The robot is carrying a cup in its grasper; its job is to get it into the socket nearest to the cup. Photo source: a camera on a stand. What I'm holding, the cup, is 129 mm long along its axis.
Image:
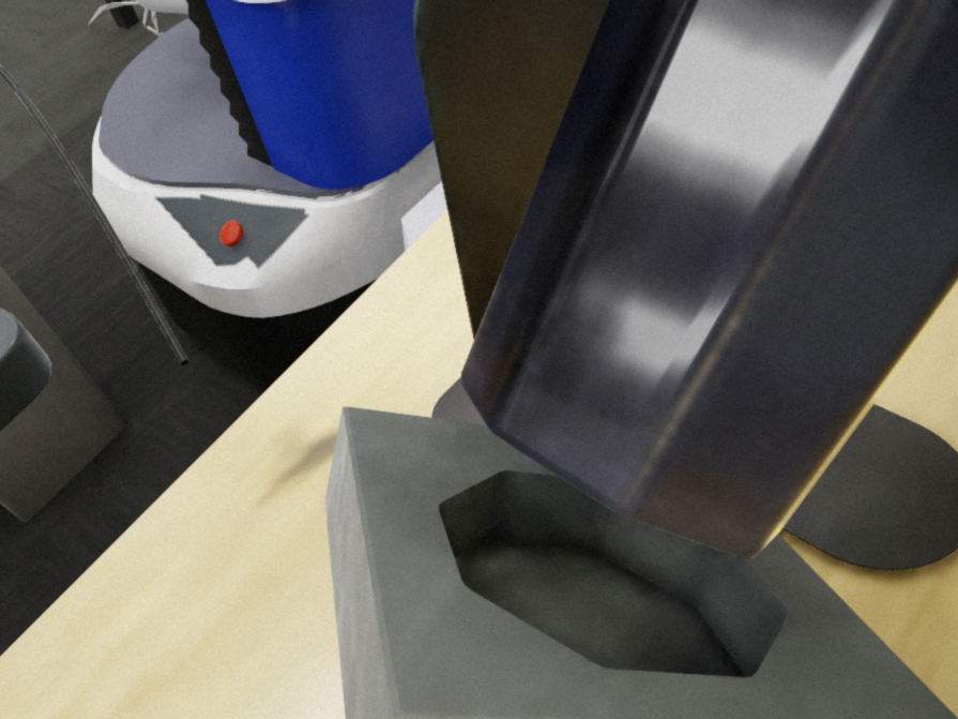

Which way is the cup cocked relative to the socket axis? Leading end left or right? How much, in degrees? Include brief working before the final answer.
Leading end at (612,460)
50 mm back along its center line: (775,164)
If it were straight, that would be at (719,142)
The difference has a component of 61.9 px right
At about 7.34 px/mm, that's 61.9 / 7.34 = 8.4 mm
Its tail end leans asin(8.4 / 50) = 10° that way, so its leading end points left
Final answer: Left, 10°

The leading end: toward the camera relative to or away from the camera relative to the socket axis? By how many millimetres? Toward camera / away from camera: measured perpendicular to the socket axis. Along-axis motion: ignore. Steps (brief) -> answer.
Leading end at (612,460), socket at (608,557)
Gap along the axis ≈ 16.2 mm
Pushed straight in, it lands at (584,544)
Its miss has a component of 3.3 px away from the camera
Scale that way ≈ 2.85 px/mm
Offset = 3.3 / 2.85 = 1.2 mm
Final answer: Away, 1.2 mm

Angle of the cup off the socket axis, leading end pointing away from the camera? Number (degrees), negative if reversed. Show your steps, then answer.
If it were straight, the cup would be seen about 68° from end-on
It's seen about 77° from end-on
Its tail end leans 77 - 68 = 9° away from the camera, so its leading end points toward the camera
Final answer: -9

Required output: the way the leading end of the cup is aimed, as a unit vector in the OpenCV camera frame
[-0.41, 0.87, 0.27]

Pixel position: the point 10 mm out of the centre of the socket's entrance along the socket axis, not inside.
(626,505)

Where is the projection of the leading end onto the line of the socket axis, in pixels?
(638,471)

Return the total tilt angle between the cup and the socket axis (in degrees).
13°
